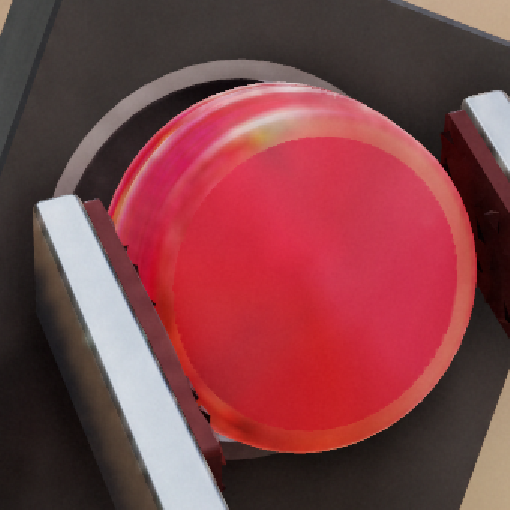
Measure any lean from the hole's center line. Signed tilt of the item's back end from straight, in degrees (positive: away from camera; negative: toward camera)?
+2°

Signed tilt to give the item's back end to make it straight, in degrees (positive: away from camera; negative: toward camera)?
-2°

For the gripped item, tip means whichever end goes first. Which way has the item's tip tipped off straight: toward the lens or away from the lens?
Toward the lens, by 2°.

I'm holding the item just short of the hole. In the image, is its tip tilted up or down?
Up

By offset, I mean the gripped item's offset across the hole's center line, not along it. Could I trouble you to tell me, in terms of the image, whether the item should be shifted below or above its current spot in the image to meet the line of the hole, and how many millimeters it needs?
Below, 1.6 mm

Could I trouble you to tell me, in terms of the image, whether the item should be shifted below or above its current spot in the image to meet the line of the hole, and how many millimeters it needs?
Below, 1.6 mm

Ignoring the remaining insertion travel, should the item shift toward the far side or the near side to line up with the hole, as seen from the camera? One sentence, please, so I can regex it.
It should shift toward the near side.

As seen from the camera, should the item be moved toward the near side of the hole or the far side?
near
